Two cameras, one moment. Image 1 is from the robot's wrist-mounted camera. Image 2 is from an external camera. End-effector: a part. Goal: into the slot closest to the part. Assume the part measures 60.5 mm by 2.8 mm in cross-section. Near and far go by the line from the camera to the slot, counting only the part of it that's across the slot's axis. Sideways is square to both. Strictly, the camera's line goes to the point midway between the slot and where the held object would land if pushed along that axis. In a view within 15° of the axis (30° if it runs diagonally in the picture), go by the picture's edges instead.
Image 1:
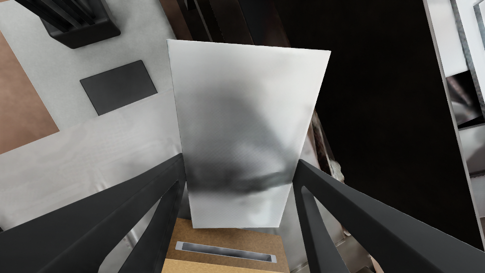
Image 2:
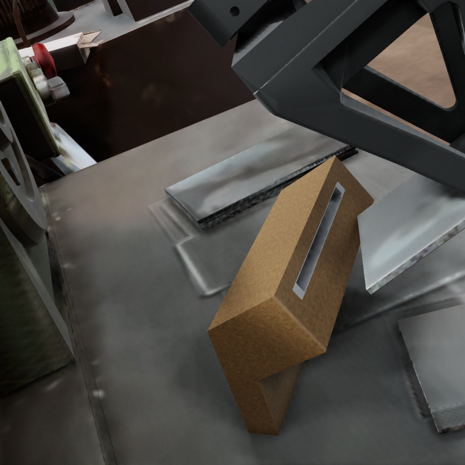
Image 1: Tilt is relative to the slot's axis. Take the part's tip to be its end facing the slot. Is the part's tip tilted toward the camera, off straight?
No.
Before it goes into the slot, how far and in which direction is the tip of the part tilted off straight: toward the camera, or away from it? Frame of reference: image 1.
10° away from the camera
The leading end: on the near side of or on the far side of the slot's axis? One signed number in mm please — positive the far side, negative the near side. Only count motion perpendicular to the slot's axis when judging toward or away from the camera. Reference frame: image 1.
12.2
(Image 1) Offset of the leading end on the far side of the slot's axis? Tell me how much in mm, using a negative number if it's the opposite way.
12.2
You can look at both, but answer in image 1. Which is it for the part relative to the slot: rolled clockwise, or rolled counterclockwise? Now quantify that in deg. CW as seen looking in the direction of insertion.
0 deg
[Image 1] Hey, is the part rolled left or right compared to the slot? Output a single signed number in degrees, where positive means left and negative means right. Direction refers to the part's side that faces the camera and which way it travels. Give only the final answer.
0
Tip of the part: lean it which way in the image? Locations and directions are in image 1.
Left
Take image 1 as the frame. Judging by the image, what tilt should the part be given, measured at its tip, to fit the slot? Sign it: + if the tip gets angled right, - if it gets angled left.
-14°
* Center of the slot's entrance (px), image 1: (229,252)
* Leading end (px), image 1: (236,225)
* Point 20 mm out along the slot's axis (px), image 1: (240,235)
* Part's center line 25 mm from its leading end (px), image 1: (238,202)
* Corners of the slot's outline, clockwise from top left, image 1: (183,242), (270,255), (271,261), (181,249)
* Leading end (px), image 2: (363,251)
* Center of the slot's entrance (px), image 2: (321,234)
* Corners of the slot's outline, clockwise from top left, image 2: (335,186), (342,194), (304,292), (295,283)
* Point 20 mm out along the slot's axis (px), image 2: (363,210)
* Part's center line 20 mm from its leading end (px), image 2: (408,217)
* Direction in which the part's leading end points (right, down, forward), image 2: [-0.71, 0.60, 0.37]
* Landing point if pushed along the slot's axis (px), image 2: (343,261)
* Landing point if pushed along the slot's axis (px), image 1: (232,233)
